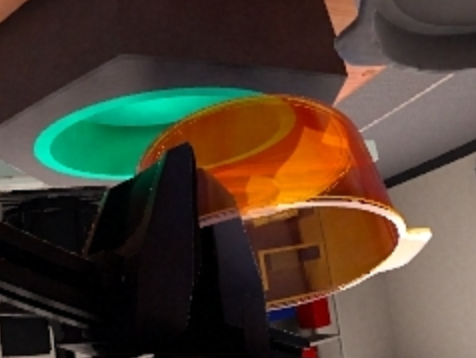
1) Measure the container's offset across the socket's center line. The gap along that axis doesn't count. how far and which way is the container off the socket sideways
27.5 mm right
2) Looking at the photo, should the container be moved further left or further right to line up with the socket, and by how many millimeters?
Further left, 27.5 mm
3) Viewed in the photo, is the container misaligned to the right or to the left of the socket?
Right
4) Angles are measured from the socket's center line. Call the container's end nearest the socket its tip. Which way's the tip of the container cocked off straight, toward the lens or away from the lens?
Away
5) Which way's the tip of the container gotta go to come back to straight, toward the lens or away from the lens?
Toward
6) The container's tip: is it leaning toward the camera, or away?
away
